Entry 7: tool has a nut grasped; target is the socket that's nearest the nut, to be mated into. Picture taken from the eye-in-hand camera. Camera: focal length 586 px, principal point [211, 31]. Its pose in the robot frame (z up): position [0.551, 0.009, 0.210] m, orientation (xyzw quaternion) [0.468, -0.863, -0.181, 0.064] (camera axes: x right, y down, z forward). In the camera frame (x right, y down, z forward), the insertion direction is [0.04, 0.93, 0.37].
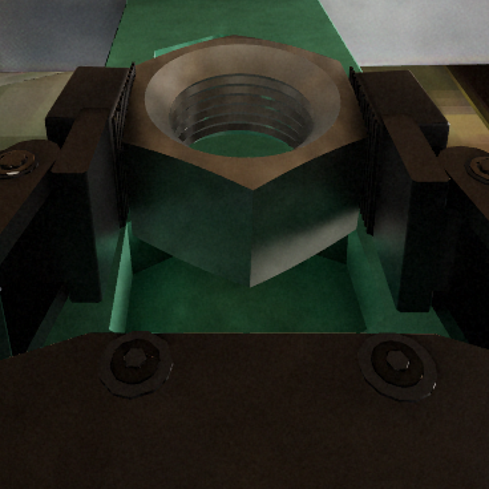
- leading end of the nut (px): [240, 189]
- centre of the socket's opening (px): [242, 264]
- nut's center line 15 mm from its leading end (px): [241, 114]
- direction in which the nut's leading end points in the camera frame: [0.01, 0.88, 0.48]
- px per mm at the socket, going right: 6.6
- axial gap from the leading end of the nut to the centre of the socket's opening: 7.2 mm
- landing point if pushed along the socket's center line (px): [241, 225]
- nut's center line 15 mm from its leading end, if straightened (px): [238, 108]
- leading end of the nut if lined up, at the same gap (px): [242, 226]
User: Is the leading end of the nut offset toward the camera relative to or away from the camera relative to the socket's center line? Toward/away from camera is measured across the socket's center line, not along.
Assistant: away
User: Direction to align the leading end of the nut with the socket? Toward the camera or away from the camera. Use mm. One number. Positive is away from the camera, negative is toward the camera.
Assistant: -8.8
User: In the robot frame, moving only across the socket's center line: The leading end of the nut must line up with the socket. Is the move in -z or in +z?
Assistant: +z
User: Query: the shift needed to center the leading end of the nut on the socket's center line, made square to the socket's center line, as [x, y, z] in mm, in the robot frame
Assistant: [-0.2, -0.3, 8.8]
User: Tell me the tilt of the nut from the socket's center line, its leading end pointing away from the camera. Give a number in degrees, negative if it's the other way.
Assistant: 7
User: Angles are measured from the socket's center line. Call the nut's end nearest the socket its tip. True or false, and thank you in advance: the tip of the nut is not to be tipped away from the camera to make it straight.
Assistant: True
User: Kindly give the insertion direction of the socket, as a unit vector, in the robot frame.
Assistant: [-0.85, 0.52, 0.00]
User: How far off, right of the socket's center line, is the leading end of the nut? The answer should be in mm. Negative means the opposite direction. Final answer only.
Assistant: -0.1
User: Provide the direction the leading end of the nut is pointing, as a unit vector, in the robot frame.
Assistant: [-0.83, 0.55, -0.12]
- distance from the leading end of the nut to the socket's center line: 8.8 mm
